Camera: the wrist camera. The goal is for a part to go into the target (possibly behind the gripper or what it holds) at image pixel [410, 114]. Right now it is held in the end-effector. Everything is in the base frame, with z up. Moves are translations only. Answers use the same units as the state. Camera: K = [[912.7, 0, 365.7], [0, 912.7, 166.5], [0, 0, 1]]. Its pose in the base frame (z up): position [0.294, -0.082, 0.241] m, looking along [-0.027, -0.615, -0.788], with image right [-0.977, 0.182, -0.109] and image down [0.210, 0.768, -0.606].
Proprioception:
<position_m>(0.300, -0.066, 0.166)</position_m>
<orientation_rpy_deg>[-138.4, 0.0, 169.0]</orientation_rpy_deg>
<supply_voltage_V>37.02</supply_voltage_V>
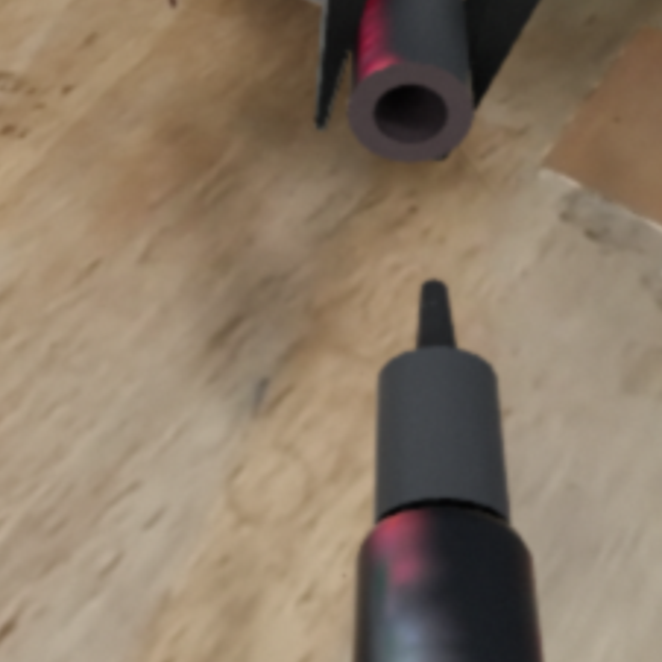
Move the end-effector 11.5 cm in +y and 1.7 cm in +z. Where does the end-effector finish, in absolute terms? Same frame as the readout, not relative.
(0.300, 0.049, 0.183)
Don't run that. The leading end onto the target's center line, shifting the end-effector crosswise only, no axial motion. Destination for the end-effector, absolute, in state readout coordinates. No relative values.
(0.302, -0.068, 0.172)
